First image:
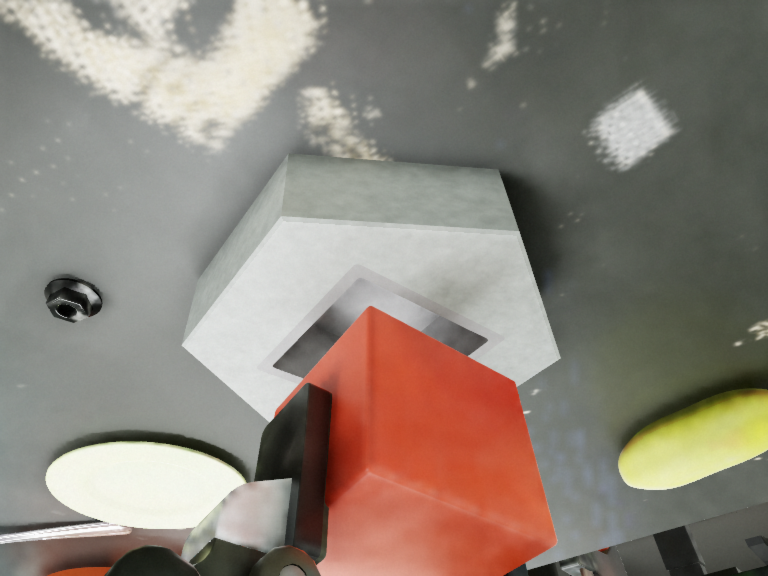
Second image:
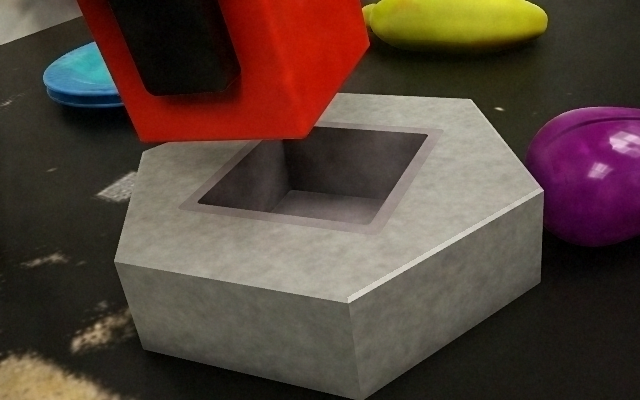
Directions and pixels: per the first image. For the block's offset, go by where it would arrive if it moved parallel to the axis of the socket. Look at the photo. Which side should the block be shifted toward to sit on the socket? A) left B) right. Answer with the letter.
A
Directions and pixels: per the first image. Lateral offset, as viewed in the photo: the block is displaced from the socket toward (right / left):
Right
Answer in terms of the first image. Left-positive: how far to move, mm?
3.2 mm
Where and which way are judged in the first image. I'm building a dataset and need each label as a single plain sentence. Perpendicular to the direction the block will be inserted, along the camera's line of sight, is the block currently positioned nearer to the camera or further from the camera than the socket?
It is positioned nearer to the camera.
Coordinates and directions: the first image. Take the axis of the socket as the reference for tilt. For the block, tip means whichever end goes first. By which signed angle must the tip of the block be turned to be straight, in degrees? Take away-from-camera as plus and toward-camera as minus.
-8.0°
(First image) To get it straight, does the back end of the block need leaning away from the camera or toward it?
Away from the camera
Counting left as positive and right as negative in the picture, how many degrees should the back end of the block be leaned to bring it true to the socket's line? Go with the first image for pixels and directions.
-1.8°
